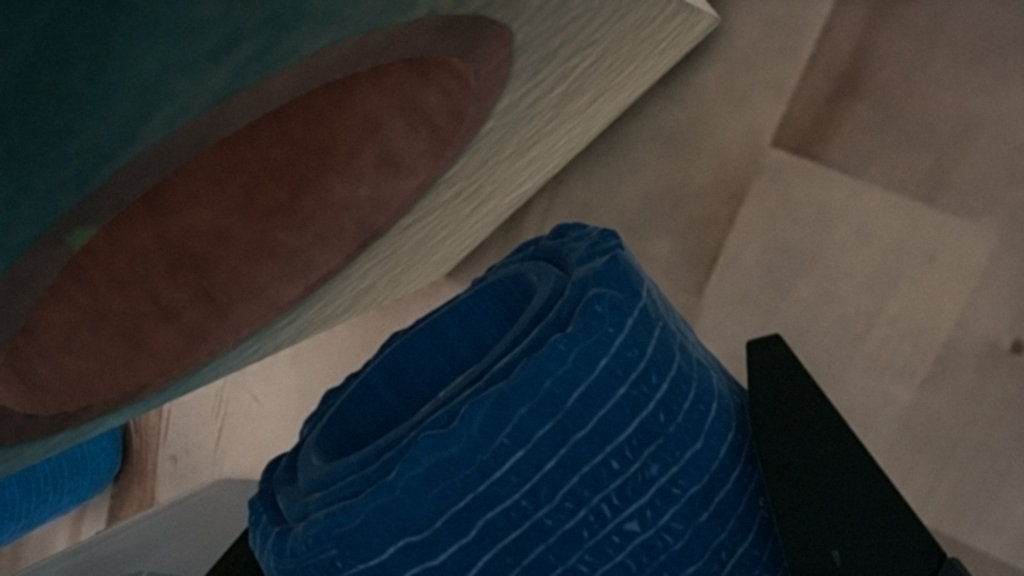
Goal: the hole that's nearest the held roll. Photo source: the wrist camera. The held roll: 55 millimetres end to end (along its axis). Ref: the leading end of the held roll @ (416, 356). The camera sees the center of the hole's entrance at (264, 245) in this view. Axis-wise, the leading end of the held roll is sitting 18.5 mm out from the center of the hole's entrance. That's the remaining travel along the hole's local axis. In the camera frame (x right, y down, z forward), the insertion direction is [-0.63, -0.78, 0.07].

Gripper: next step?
Tilt the held roll's rear end 17° toward the camera, pivoting on its leading end. Shift the held roll 5.1 mm left. Then guide it straight in.
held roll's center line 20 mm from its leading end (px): (532, 496)
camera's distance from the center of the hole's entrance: 9.1 cm
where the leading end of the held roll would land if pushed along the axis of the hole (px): (306, 217)
